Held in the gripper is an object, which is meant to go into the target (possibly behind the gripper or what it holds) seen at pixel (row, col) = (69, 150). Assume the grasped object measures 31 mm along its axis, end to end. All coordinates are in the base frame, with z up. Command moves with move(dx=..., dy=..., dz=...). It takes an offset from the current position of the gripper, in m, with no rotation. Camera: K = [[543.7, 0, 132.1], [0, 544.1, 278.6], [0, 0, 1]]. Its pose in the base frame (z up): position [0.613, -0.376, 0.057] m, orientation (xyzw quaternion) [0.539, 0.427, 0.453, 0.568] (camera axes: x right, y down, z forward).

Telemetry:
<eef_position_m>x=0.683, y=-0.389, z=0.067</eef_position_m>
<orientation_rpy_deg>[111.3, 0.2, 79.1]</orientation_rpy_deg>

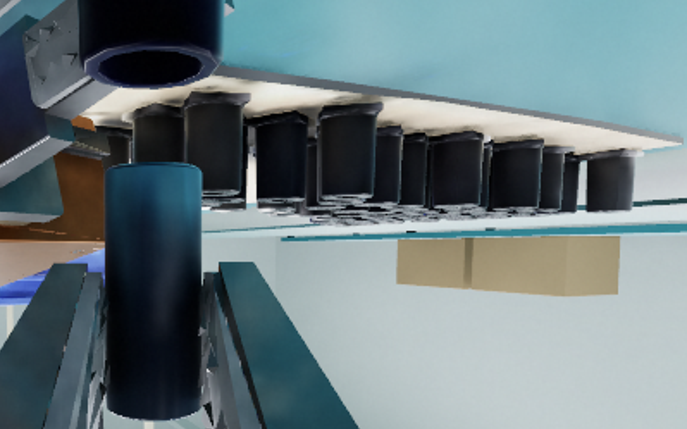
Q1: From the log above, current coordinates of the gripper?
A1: x=0.683, y=-0.389, z=0.067

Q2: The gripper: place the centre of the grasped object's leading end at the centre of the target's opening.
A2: move(dx=0.003, dy=-0.001, dz=-0.014)

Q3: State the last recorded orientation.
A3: [111.3, 0.2, 79.1]
